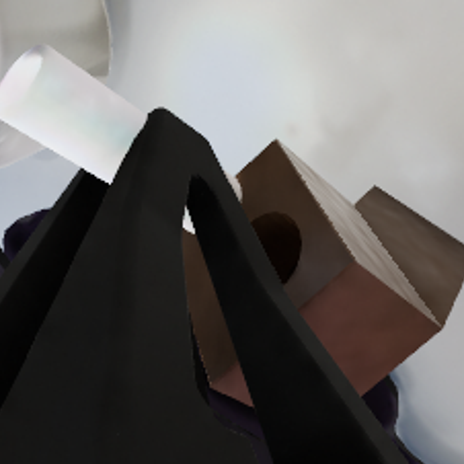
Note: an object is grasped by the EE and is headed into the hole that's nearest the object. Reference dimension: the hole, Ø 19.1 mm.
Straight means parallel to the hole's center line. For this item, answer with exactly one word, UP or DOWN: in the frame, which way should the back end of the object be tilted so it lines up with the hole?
UP
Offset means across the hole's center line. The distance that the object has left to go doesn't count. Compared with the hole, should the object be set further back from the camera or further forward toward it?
Further forward
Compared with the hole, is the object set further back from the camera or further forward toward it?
Further back
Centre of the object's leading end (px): (215,205)
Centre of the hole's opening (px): (264,253)
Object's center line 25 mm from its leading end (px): (129,149)
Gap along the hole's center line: 18.1 mm
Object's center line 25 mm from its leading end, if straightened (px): (130,145)
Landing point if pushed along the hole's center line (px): (267,242)
